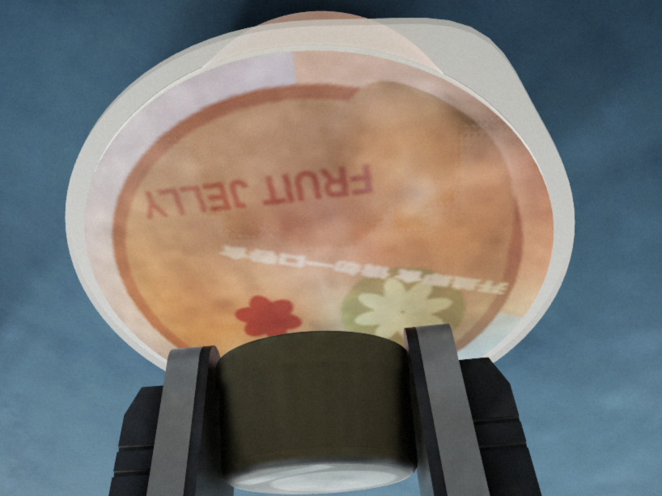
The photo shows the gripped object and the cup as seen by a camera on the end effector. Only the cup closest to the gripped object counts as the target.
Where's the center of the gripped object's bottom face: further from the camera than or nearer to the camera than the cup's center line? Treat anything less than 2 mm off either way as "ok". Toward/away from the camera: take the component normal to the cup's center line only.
ok

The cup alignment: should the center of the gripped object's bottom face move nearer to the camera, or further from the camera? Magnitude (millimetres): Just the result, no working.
0 mm

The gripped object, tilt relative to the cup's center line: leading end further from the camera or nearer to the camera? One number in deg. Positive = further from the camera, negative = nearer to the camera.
-20
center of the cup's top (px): x=317, y=262
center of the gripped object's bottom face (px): x=312, y=365
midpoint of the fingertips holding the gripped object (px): x=315, y=401
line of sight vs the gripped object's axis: 71°
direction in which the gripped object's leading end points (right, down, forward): [-0.04, -0.92, 0.40]
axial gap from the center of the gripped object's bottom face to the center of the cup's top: 25 mm
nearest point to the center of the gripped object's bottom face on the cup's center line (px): x=313, y=366
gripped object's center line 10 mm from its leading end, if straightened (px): x=310, y=417
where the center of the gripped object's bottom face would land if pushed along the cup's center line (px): x=316, y=261
